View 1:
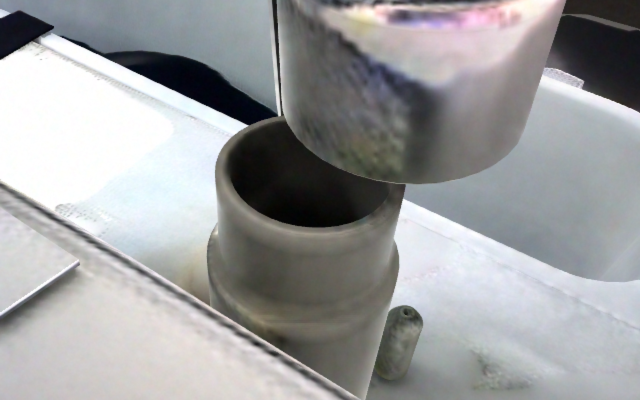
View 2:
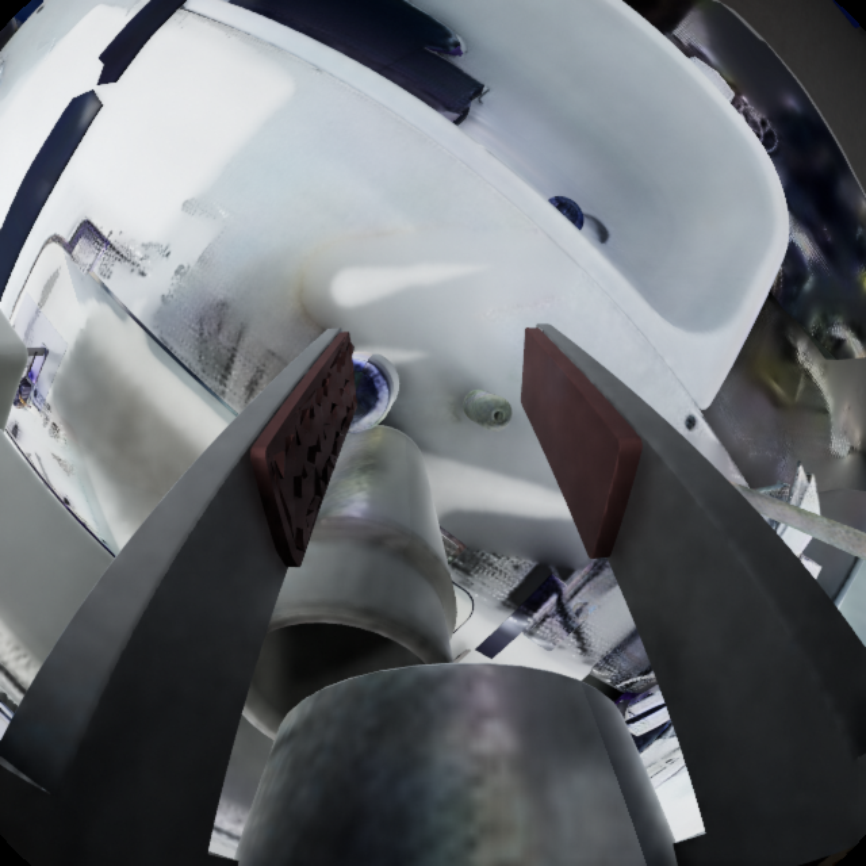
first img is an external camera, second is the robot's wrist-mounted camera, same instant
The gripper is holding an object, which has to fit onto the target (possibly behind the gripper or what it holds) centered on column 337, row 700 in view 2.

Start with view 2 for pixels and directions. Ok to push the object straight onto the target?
Not yet. Tilt the object's back end 4° right and 3° closer to the camera, pivoting on its leading end. Move the object 23 mm left and 3 mm farther from the camera. Then guide it straight on.
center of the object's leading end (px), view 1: [401, 101]
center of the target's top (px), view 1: [311, 169]
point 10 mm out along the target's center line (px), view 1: [313, 141]
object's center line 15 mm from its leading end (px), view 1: [408, 52]
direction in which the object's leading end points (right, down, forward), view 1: [-0.01, 0.69, 0.72]
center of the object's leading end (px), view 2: [452, 772]
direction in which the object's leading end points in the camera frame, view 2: [0.00, -0.22, 0.97]
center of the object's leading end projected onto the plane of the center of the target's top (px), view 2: [441, 695]
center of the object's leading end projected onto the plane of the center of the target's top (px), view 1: [389, 163]
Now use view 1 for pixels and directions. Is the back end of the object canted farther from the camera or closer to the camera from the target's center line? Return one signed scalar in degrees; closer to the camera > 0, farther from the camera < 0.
4
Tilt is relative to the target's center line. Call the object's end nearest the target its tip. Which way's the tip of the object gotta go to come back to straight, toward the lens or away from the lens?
Toward
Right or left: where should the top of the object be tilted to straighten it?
right
